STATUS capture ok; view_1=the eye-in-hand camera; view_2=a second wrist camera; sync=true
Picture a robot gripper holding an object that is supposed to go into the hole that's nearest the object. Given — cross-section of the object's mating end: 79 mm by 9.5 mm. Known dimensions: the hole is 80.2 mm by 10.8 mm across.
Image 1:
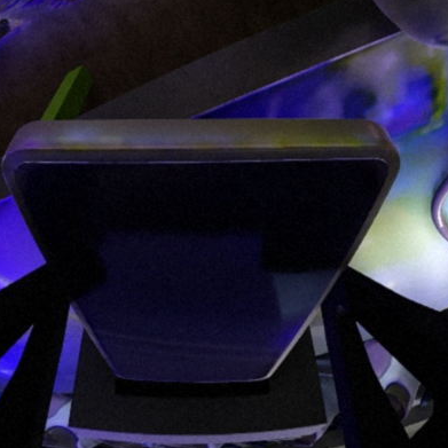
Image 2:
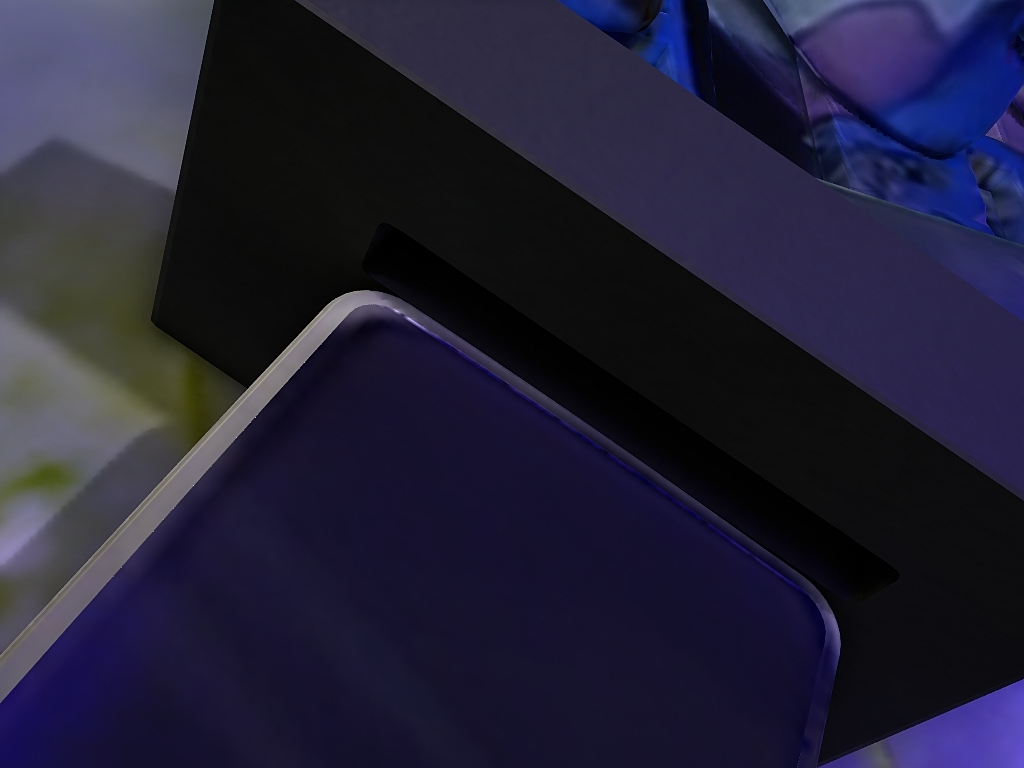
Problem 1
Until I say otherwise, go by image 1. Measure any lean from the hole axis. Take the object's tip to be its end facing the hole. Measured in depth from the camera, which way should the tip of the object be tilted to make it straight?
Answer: Toward the camera

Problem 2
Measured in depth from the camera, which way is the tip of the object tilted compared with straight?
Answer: Away from the camera

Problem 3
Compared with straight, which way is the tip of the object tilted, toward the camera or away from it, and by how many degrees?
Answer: Away from the camera, 5°

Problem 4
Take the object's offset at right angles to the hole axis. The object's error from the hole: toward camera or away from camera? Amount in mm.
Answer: Away from camera, 7.4 mm.

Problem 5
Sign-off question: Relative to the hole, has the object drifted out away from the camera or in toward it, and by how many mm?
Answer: Out away from the camera, 7.4 mm
